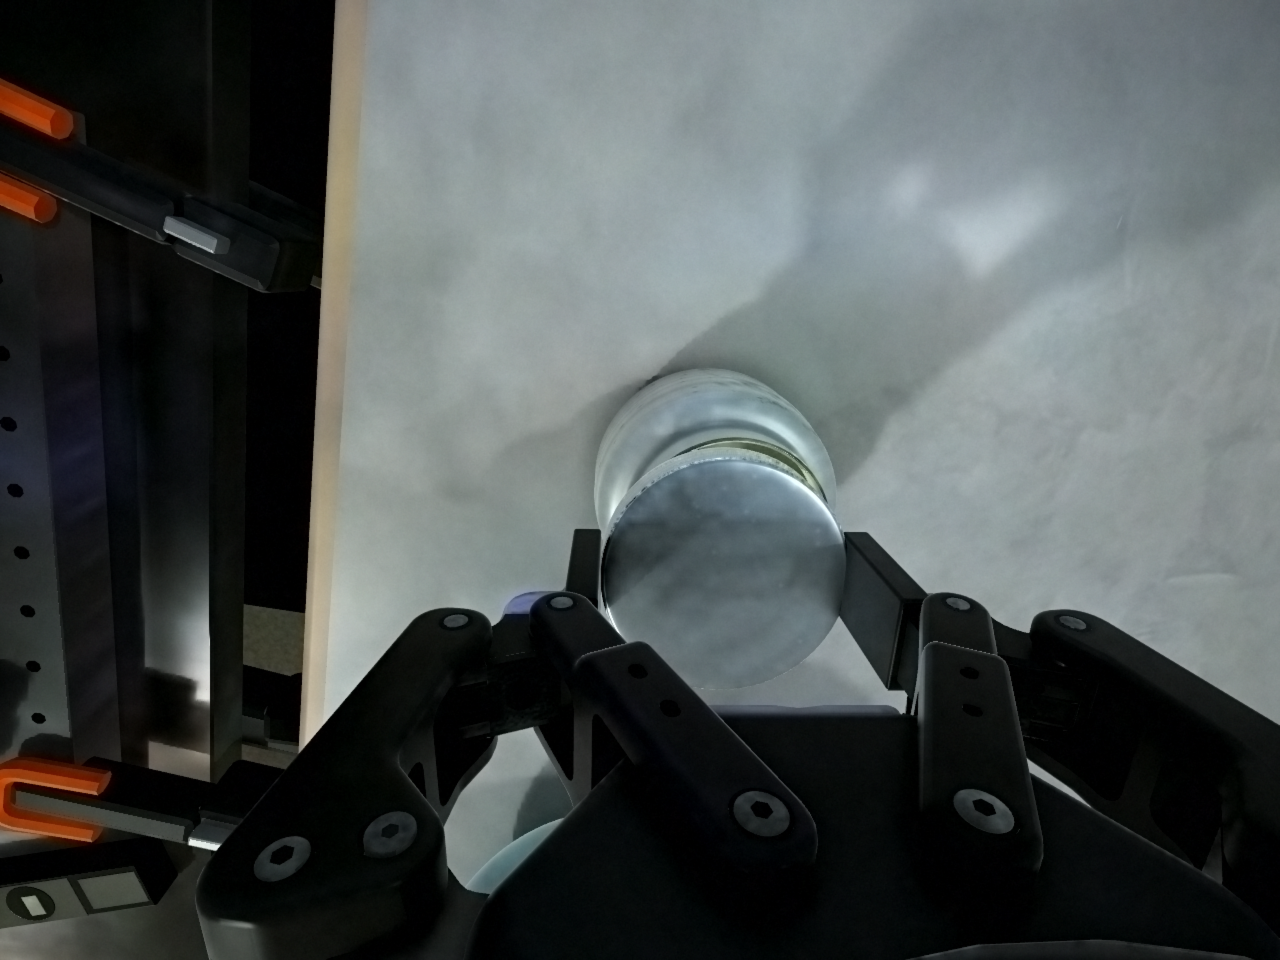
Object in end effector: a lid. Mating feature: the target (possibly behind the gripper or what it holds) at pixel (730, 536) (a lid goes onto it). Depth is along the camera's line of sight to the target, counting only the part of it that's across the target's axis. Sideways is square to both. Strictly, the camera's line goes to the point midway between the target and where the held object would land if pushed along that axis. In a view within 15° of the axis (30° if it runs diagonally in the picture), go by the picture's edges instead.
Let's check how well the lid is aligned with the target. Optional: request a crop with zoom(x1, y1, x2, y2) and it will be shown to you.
zoom(520, 240, 960, 680)
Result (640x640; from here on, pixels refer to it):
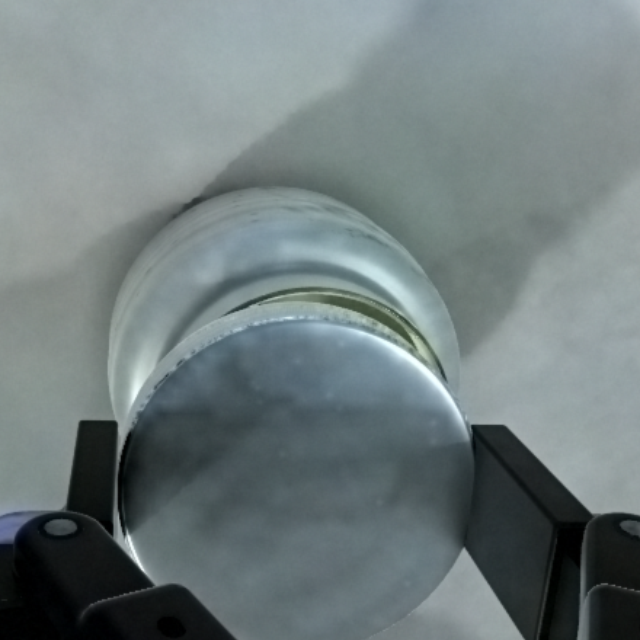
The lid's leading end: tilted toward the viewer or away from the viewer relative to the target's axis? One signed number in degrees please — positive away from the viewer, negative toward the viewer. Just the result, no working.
4
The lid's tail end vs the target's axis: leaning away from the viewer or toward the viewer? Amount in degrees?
4° toward
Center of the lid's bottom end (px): (289, 468)
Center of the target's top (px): (306, 431)
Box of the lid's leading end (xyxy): [118, 300, 457, 621]
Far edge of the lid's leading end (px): (347, 609)
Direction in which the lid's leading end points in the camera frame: [-0.02, -0.25, 0.97]
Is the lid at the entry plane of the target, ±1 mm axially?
No
